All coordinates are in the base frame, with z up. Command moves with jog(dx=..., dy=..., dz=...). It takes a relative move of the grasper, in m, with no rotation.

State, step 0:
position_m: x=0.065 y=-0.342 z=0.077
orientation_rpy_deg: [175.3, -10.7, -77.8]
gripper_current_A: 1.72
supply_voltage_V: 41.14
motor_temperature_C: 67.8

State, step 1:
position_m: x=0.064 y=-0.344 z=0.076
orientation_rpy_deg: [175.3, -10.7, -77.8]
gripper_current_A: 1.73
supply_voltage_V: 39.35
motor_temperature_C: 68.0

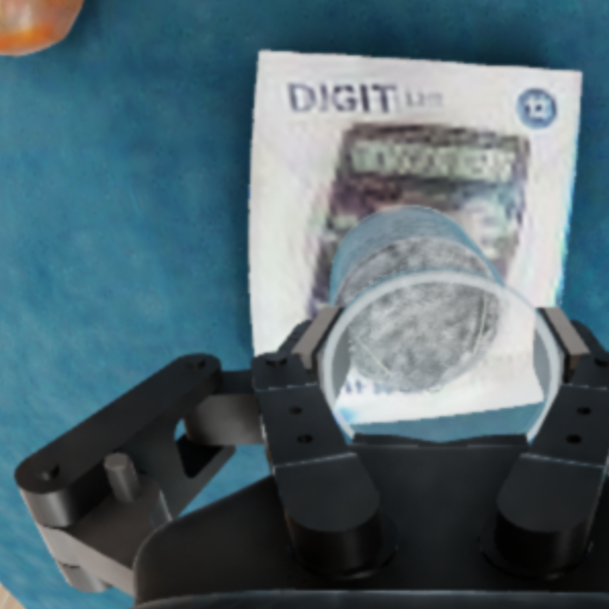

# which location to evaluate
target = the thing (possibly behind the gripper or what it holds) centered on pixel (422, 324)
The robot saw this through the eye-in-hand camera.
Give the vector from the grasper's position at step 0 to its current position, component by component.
x=-0.001 y=-0.002 z=-0.001
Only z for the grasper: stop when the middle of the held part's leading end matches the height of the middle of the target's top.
jog(dx=0.000, dy=0.000, dz=-0.029)
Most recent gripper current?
1.73 A
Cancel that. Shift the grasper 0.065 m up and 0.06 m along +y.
jog(dx=0.000, dy=0.060, dz=0.065)
